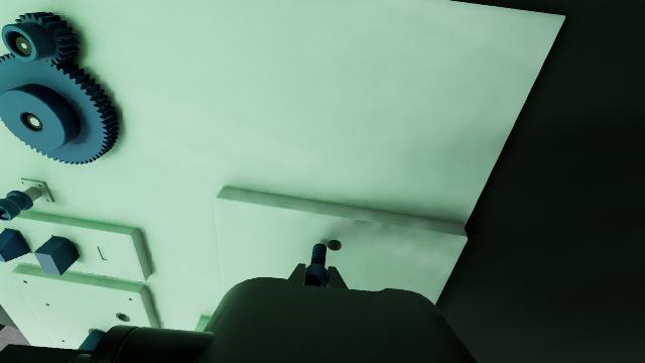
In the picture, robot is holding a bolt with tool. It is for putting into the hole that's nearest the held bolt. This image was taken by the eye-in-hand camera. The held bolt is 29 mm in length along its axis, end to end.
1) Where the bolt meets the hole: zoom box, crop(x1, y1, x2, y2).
crop(260, 210, 370, 320)
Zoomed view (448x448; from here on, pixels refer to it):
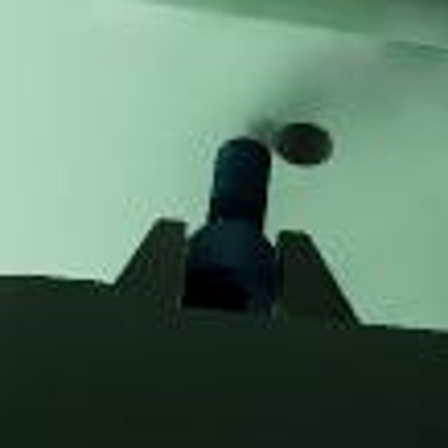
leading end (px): (244, 155)
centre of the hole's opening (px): (303, 145)
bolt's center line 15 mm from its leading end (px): (233, 228)
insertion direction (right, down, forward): [0.11, -0.54, 0.83]
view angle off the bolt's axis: 41.5°
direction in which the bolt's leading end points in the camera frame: [0.09, -0.48, 0.87]
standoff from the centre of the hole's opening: 4.0 mm
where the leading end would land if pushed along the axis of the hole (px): (247, 136)
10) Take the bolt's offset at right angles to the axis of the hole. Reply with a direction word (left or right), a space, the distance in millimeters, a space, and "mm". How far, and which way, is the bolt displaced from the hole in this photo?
left 8.7 mm
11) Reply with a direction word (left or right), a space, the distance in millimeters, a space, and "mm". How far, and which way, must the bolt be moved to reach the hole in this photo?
right 8.7 mm
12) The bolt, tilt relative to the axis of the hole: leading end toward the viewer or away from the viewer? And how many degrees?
3.9° away
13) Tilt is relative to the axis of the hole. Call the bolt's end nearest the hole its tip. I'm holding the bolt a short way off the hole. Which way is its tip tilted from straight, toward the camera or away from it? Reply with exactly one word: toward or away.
away
